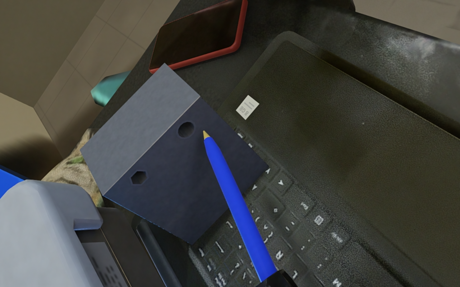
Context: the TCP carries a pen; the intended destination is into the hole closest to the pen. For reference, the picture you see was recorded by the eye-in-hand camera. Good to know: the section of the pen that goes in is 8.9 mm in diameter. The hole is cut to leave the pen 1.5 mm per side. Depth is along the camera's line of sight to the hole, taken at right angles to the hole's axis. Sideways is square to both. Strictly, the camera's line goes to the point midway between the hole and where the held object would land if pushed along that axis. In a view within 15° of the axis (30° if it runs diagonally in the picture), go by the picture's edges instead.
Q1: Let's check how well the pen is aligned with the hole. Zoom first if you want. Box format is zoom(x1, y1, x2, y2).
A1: zoom(140, 80, 240, 180)
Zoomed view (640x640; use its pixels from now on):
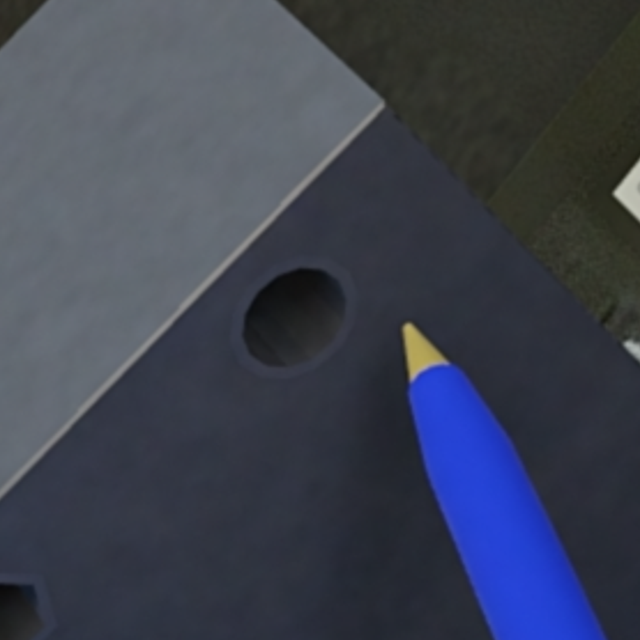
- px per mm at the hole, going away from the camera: 7.5
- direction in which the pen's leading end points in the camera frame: [-0.30, -0.61, 0.73]
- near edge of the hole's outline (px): [263, 285]

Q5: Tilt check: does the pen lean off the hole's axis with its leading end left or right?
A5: right

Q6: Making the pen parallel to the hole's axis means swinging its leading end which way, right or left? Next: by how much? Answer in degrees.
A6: 13° left

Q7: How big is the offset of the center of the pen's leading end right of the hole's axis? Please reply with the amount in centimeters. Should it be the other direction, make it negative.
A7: 0.78

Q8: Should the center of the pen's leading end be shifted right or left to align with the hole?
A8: left
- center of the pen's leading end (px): [408, 327]
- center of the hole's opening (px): [294, 318]
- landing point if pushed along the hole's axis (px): [362, 279]
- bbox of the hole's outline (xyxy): [242, 268, 345, 367]
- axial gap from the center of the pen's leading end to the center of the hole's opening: 1.03 cm
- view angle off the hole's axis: 40°
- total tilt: 13°
